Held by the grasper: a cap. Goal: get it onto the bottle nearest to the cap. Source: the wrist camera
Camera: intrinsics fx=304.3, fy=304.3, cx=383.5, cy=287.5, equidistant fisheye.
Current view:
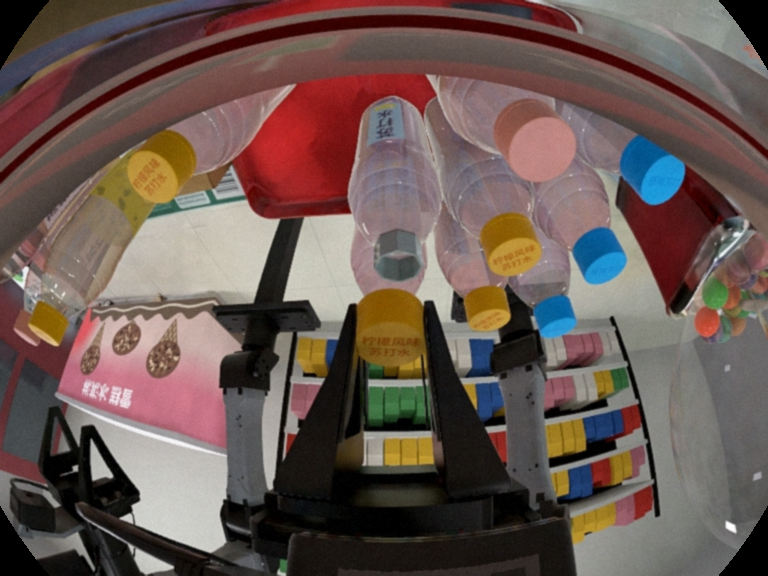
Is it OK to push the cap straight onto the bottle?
No. Tilt the cap's rear end 13° away from the camera, pivoting on its leading end. Shift the cap 4.8 mm right and 2.4 mm away from the camera. Then slide it straight on.
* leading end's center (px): (390,314)
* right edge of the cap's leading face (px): (424,313)
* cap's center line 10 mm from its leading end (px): (390,331)
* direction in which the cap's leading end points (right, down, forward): [0.00, -0.65, 0.76]
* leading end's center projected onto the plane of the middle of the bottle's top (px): (389,264)
